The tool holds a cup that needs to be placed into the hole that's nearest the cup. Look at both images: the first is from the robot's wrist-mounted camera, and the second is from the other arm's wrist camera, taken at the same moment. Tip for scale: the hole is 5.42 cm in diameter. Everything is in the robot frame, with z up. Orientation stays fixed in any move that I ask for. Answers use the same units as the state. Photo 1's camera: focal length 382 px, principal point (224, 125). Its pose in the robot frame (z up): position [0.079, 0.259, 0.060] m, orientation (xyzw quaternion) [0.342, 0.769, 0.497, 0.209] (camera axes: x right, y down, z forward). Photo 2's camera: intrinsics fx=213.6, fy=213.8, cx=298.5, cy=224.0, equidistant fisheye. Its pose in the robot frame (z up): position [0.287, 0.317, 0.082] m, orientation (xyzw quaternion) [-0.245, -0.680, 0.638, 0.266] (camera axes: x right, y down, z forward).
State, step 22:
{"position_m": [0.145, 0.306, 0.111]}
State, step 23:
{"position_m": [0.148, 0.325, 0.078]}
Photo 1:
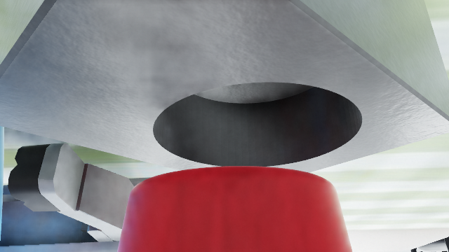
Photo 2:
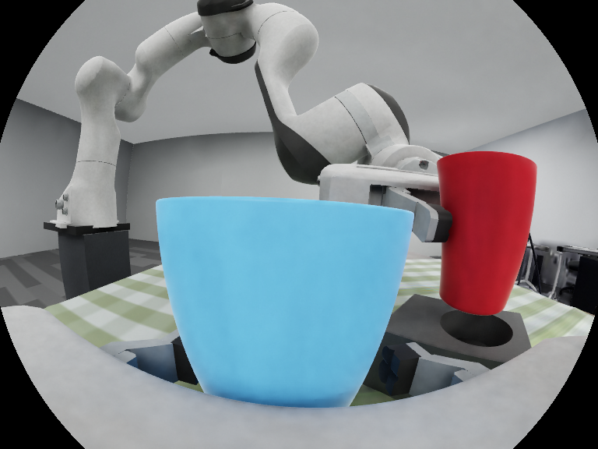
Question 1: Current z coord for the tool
0.078 m
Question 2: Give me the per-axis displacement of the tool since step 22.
[0.003, 0.019, -0.033]
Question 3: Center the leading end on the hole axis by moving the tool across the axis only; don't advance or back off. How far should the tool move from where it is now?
[-0.001, 0.009, 0.000]
